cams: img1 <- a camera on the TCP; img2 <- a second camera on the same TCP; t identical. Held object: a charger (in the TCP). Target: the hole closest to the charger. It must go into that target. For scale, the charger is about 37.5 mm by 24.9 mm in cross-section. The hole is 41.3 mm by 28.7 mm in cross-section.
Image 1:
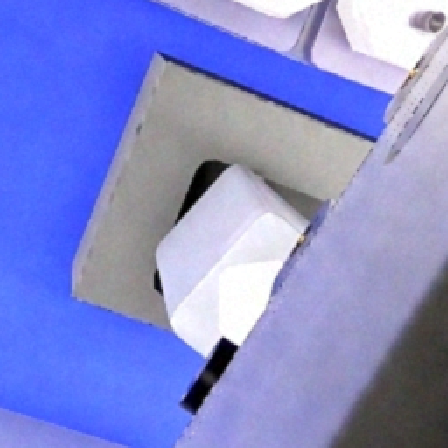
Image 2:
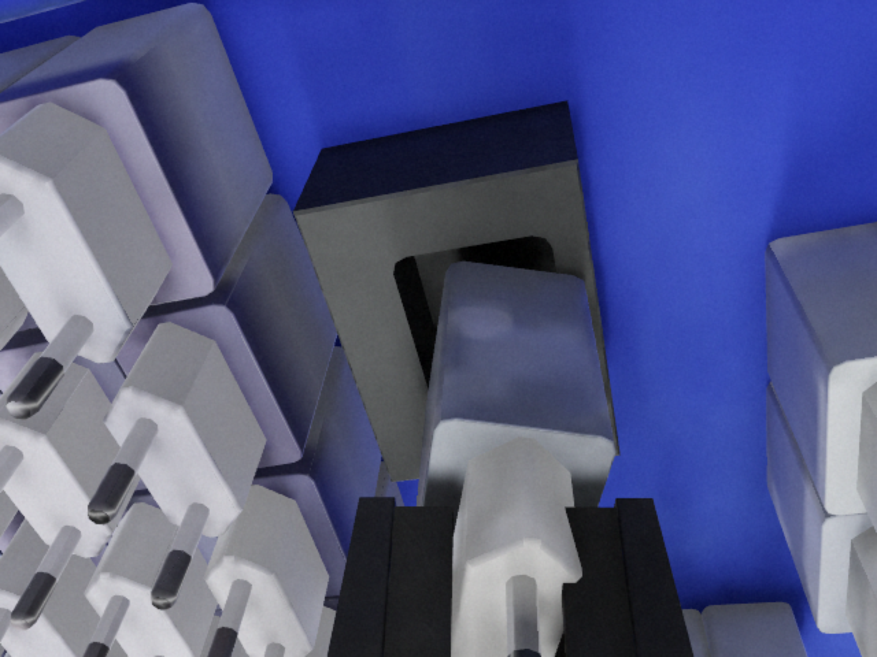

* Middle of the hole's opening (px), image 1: (272, 259)
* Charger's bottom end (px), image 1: (264, 266)
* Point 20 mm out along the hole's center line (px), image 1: (290, 286)
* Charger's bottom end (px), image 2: (500, 351)
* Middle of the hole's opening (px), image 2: (490, 340)
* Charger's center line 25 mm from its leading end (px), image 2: (503, 442)
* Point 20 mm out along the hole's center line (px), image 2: (488, 410)
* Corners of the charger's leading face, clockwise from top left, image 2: (447, 256), (588, 275), (546, 433), (423, 418)
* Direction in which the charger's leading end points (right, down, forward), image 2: [0.05, -0.57, 0.82]
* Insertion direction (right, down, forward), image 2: [0.07, -0.58, 0.82]
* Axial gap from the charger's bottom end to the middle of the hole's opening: 1.9 mm
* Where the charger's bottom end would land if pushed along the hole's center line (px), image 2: (500, 345)
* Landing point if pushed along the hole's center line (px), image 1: (262, 264)
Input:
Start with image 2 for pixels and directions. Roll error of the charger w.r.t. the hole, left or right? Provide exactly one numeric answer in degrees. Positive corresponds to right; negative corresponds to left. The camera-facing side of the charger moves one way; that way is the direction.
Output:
+20
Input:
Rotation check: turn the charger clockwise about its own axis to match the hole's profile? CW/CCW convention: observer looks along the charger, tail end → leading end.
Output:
No
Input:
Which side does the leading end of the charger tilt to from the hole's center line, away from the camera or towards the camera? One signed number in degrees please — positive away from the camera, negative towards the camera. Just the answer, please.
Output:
0
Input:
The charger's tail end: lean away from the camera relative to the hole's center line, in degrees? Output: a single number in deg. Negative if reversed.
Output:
0
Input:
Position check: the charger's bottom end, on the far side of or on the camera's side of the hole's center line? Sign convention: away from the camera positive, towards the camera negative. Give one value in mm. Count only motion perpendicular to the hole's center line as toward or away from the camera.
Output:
+1.1
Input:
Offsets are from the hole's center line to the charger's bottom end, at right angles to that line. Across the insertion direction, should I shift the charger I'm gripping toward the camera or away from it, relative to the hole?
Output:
I should shift it toward the camera.
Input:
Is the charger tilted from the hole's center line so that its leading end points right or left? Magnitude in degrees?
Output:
1 degree left
